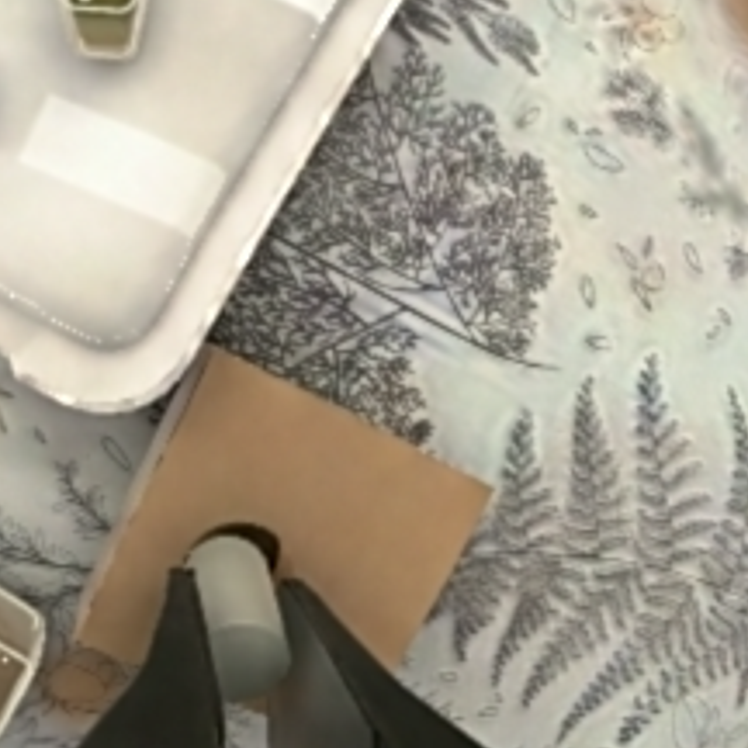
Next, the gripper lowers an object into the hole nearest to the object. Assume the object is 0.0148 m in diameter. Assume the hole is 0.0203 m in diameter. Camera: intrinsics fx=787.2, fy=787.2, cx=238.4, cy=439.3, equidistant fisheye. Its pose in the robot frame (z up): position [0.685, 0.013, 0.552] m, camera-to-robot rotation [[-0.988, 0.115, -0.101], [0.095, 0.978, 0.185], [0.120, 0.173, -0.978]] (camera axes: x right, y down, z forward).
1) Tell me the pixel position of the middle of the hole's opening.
[238, 576]
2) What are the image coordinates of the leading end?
[225, 573]
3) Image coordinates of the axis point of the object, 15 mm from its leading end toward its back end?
[232, 617]
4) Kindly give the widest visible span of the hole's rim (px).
113 px
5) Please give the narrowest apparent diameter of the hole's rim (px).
105 px
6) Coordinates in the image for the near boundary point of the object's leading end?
[212, 538]
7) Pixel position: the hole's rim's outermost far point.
[254, 625]
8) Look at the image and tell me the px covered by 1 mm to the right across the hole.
5.6
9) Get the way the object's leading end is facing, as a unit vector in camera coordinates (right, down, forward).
[-0.09, -0.31, 0.94]
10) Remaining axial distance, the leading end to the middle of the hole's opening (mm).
1 mm
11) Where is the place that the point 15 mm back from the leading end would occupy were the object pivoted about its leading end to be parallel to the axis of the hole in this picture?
[234, 605]
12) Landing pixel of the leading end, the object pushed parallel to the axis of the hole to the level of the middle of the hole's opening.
[224, 571]
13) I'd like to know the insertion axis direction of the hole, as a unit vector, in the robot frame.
[0.00, 0.00, -1.00]
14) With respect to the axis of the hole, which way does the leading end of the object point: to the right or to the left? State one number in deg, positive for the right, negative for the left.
4
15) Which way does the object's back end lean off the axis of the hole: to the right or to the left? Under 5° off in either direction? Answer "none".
none
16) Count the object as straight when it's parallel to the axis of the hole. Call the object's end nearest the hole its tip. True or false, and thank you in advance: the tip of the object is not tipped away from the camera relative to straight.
True
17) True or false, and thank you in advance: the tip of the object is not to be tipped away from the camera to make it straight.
False
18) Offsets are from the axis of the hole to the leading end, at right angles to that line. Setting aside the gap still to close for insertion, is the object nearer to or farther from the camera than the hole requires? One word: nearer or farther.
nearer
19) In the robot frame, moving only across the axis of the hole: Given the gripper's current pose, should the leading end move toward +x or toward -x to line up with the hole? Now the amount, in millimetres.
-x, 2 mm
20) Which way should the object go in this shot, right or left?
It should go right.
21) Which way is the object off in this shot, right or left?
It's off to the left.
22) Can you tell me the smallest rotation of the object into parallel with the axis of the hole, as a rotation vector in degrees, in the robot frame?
[8, -2, 0]
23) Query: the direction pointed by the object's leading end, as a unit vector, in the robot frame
[-0.04, -0.14, -0.99]
